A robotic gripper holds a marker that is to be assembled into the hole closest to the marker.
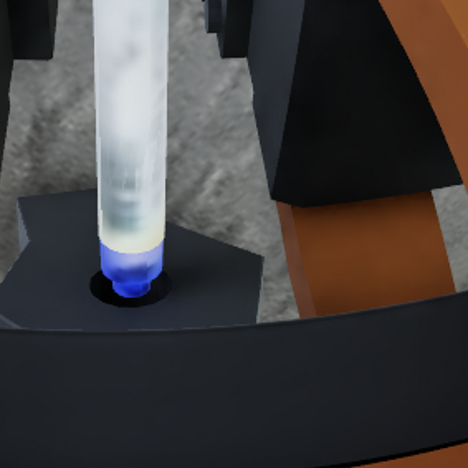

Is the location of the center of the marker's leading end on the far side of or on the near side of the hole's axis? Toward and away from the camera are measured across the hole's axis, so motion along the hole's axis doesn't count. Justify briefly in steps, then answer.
Leading end at (131, 285), hole at (130, 284)
Gap along the axis ≈ 1.5 mm
Pushed straight in, it lands at (131, 292)
Its miss has a component of 7.5 px to the near side
Scale that way ≈ 3.03 px/mm
Offset = 7.5 / 3.03 = 2.5 mm
Answer: Near side
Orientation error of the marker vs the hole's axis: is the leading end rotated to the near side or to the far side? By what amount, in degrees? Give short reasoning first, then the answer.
If it were straight, the marker would be seen about 54° from end-on
It's seen about 46° from end-on
Its back end leans 54 - 46 = 8° to the near side, so its leading end points to the far side
Answer: Far side, 8°
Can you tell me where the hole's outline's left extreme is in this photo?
(88, 284)
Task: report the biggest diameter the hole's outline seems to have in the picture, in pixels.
83 px
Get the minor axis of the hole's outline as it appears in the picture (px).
44 px
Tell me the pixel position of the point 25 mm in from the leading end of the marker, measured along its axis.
(131, 181)
